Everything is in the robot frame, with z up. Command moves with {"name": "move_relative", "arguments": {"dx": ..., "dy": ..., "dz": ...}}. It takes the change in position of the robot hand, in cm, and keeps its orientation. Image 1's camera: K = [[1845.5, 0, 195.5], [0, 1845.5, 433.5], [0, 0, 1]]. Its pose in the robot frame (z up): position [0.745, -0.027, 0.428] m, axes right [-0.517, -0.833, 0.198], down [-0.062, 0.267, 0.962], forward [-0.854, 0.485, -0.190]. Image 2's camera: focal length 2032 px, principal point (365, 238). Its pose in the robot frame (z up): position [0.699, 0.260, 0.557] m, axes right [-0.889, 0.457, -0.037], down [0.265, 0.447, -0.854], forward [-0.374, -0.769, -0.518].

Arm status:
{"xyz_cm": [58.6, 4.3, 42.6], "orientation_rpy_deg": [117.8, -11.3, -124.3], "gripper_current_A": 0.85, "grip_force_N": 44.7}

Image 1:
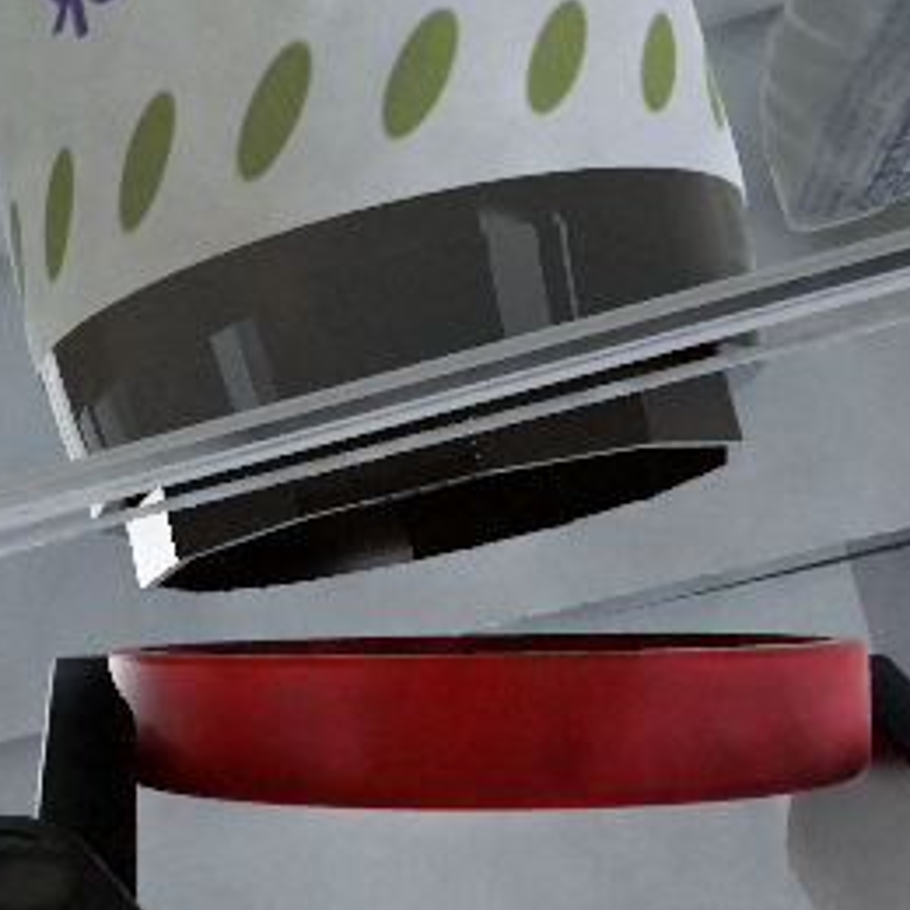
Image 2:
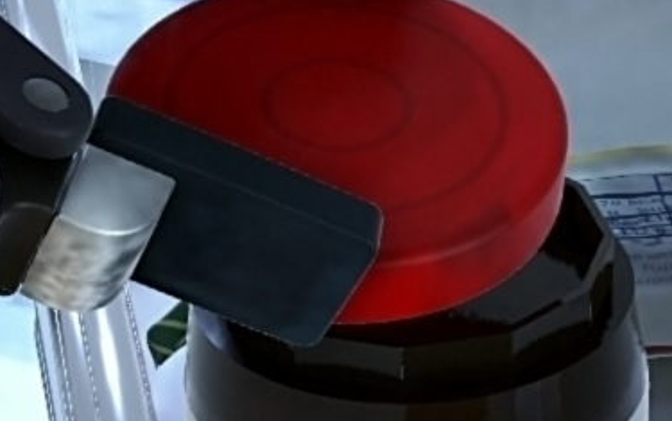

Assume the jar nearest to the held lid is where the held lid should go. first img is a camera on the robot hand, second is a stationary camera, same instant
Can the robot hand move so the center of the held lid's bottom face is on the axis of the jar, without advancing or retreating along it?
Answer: {"name": "move_relative", "arguments": {"dx": -0.9, "dy": 0.5, "dz": 0.0}}

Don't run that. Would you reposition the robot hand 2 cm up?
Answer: {"name": "move_relative", "arguments": {"dx": 0.0, "dy": 0.0, "dz": 2.0}}

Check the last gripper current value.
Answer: 0.85 A
